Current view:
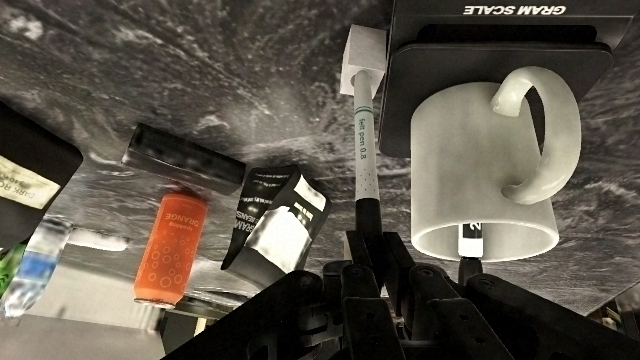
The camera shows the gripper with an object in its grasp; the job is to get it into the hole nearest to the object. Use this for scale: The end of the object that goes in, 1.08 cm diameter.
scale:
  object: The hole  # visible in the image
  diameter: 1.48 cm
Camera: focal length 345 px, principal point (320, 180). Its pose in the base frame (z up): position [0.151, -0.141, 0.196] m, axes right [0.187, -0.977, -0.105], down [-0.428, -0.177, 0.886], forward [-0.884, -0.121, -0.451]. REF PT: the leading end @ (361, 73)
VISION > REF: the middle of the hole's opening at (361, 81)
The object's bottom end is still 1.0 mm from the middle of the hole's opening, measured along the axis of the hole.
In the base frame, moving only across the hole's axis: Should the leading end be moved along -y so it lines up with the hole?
Yes
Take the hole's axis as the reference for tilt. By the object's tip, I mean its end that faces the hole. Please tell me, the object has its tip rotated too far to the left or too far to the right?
Too far to the left.
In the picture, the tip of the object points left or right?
left
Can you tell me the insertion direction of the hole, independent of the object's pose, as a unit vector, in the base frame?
[0.00, 0.00, -1.00]
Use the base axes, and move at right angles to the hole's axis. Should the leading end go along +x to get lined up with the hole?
No
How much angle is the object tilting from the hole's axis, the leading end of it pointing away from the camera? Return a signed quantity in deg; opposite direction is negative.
-1
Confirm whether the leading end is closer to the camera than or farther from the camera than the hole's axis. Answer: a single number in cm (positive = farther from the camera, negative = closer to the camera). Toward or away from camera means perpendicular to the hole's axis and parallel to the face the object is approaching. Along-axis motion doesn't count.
-0.8
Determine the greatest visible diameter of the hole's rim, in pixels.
23 px
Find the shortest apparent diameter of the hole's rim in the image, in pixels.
16 px
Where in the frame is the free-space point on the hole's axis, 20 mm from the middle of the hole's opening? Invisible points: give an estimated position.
(360, 105)
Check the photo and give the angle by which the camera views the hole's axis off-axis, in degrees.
47 degrees
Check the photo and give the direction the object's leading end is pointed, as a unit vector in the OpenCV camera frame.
[0.02, -0.90, 0.44]
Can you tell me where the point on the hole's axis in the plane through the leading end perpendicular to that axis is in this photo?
(361, 82)
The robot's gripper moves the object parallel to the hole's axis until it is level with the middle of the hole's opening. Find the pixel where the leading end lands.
(362, 71)
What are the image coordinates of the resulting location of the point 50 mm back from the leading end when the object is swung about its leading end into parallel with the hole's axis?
(357, 140)
